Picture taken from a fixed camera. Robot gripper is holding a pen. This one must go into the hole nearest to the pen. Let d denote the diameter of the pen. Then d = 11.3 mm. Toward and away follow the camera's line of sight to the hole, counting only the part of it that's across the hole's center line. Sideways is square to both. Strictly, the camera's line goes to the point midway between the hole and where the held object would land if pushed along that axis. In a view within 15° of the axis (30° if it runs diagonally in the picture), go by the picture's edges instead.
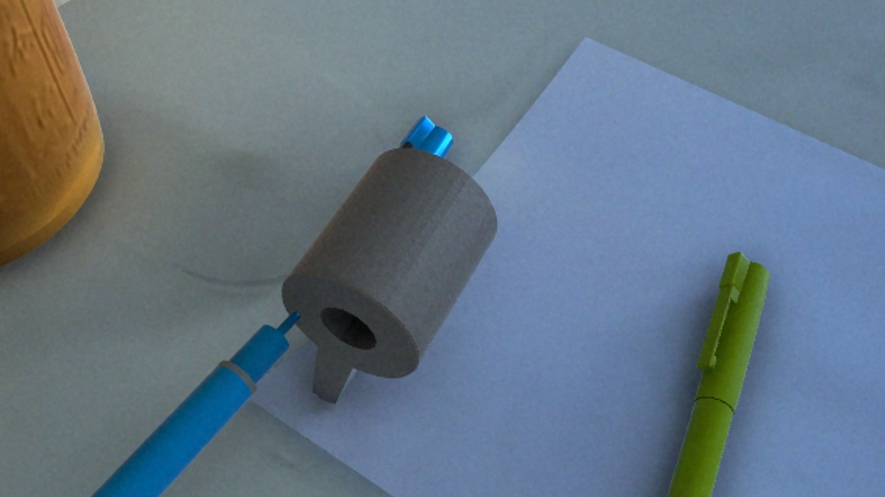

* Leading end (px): [298, 312]
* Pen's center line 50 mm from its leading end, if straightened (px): [180, 477]
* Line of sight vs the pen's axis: 65 deg
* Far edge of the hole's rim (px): [339, 339]
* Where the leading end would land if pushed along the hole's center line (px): [304, 304]
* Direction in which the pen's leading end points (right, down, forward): [0.53, -0.63, 0.57]
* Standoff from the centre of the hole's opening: 2.9 mm
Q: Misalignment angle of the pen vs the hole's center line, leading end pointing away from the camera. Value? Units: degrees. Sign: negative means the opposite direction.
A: 1
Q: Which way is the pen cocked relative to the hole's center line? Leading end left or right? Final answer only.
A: Right
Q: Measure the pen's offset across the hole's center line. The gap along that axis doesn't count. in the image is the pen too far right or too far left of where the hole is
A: too far left
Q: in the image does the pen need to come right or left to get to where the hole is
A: right
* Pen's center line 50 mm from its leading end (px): [159, 460]
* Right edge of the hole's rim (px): [375, 347]
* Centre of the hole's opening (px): [348, 328]
